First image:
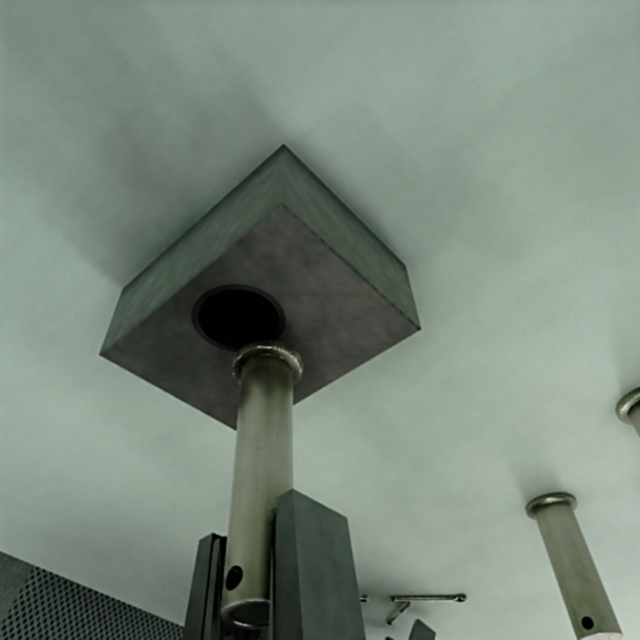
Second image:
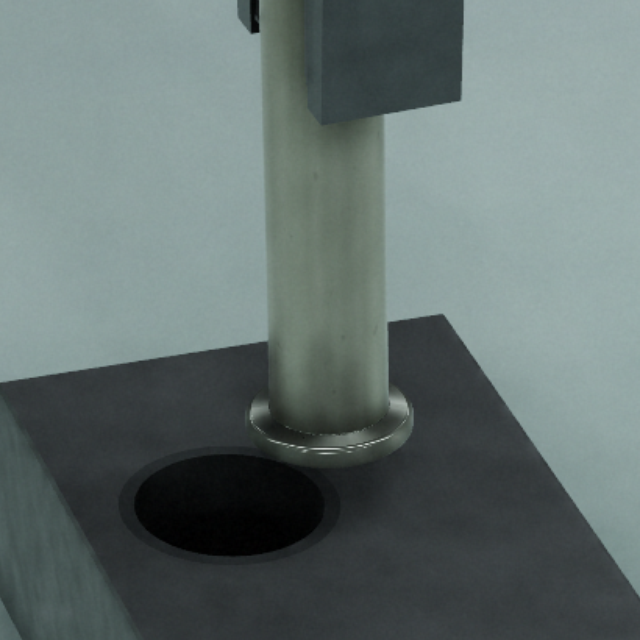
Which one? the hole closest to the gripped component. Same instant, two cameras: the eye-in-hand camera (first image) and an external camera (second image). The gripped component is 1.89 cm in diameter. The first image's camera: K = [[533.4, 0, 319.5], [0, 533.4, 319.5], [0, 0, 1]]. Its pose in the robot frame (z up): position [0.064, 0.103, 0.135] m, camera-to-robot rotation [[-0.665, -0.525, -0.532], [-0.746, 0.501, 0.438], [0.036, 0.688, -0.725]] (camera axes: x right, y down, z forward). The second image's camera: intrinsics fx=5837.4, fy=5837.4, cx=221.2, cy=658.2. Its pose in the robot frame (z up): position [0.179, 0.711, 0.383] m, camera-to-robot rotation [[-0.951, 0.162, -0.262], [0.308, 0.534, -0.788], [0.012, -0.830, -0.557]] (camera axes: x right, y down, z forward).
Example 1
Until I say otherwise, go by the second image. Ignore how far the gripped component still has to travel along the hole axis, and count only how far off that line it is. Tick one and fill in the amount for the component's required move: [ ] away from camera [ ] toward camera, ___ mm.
Toward camera, 3.4 mm
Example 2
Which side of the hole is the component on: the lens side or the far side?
the far side
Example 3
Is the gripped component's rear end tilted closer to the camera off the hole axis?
No
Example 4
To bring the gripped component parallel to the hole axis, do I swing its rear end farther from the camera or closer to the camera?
Closer
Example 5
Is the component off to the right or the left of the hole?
It's off to the right.
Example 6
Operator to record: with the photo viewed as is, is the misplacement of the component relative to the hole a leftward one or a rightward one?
Rightward
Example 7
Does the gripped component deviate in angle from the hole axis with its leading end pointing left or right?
Right
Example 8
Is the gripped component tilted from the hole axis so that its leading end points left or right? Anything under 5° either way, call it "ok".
ok
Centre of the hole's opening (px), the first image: x=238, y=320
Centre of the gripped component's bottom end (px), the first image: x=267, y=364
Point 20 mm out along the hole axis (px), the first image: x=232, y=377
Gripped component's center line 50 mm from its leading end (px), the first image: x=260, y=544
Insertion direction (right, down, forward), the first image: [-0.04, -0.69, 0.72]
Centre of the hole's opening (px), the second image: x=229, y=504
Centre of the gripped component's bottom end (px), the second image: x=329, y=428
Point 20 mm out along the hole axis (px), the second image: x=231, y=352
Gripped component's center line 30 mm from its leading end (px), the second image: x=324, y=192
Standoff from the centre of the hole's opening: 8.3 mm
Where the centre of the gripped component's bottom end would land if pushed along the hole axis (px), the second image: x=327, y=490
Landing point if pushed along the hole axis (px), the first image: x=268, y=342
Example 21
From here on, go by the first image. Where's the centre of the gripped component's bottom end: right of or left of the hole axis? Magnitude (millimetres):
Right, 8.6 mm
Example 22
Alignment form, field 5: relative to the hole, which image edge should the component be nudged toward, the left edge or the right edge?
Left edge
